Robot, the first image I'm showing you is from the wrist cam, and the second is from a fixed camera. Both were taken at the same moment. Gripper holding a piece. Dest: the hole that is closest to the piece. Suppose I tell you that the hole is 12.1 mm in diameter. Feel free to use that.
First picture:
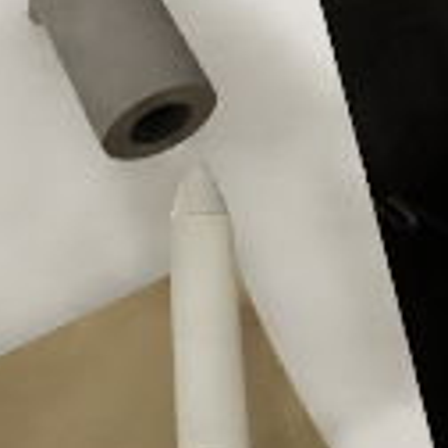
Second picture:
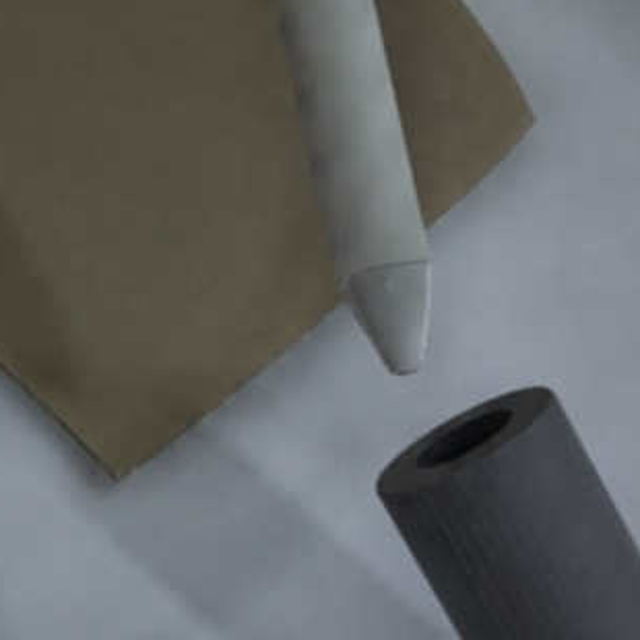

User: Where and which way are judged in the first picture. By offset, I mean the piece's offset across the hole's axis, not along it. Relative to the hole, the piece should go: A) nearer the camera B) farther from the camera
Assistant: A
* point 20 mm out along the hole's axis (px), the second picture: (375, 279)
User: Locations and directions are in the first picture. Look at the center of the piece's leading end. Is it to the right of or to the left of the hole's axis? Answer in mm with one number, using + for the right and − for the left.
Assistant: 2
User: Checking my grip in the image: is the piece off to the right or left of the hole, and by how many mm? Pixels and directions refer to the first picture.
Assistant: Right, 2 mm
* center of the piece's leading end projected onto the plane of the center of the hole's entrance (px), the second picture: (448, 450)
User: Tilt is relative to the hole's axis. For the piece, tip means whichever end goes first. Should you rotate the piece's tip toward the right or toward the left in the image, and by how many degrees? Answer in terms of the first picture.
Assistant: Toward the left, 23.1°
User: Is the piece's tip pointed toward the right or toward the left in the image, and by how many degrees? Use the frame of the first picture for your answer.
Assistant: Toward the right, 23.1°
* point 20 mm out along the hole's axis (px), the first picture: (212, 218)
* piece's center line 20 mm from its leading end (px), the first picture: (203, 275)
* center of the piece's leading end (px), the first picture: (197, 164)
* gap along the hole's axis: 10 mm
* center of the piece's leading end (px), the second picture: (406, 373)
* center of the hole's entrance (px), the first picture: (160, 123)
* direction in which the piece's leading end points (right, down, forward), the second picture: [0.22, 0.97, -0.08]
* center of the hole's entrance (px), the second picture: (463, 438)
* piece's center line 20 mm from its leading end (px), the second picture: (366, 193)
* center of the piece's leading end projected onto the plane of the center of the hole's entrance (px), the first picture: (172, 120)
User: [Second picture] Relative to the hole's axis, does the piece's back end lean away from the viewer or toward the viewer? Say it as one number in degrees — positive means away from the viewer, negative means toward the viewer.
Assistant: 16.6
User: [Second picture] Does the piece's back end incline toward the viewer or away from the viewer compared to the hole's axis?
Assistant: away
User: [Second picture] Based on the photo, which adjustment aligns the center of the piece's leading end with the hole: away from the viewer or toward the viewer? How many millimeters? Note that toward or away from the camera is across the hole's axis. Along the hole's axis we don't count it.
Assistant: 1 mm away
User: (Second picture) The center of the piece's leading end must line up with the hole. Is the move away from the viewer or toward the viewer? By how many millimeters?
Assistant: 1 mm away
